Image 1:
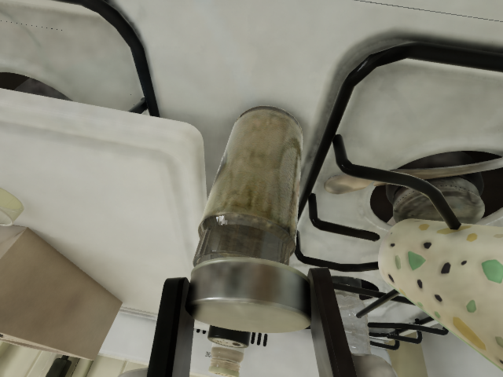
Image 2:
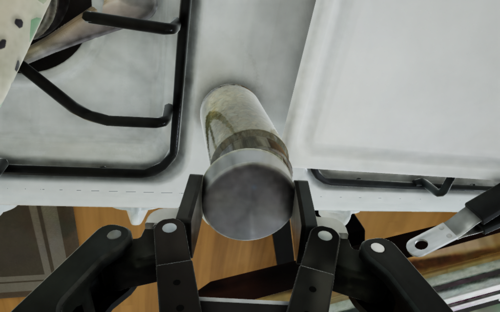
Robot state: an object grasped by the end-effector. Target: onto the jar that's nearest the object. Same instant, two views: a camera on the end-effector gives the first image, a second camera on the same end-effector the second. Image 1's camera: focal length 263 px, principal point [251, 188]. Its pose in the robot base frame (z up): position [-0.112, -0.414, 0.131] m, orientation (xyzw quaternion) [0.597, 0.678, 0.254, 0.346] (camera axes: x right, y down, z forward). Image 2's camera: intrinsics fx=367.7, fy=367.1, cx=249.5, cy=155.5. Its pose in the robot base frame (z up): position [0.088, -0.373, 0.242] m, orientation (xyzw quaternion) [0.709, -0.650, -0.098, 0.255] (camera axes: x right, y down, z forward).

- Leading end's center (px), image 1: [250, 281]
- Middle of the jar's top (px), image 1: [239, 274]
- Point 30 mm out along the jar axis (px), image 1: [221, 362]
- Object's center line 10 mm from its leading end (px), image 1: [248, 308]
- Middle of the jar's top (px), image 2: [256, 180]
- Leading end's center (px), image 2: [246, 188]
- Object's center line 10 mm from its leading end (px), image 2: [249, 199]
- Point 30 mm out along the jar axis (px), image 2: [270, 217]
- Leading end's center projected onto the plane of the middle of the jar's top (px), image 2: [245, 185]
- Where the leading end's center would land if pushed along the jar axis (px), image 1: [251, 273]

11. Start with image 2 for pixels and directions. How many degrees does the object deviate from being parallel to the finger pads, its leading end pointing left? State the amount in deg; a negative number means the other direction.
+8

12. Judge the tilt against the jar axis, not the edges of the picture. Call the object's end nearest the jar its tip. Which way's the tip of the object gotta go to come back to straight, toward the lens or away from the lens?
Toward

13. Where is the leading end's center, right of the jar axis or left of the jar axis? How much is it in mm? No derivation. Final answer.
Left, 5.7 mm

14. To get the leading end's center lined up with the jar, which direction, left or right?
Right

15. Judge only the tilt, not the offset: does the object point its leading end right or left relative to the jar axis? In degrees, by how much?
Right, 4°

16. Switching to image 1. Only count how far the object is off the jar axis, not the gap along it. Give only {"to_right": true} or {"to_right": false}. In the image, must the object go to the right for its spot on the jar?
{"to_right": false}

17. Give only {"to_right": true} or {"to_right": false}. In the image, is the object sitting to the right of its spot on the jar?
{"to_right": true}
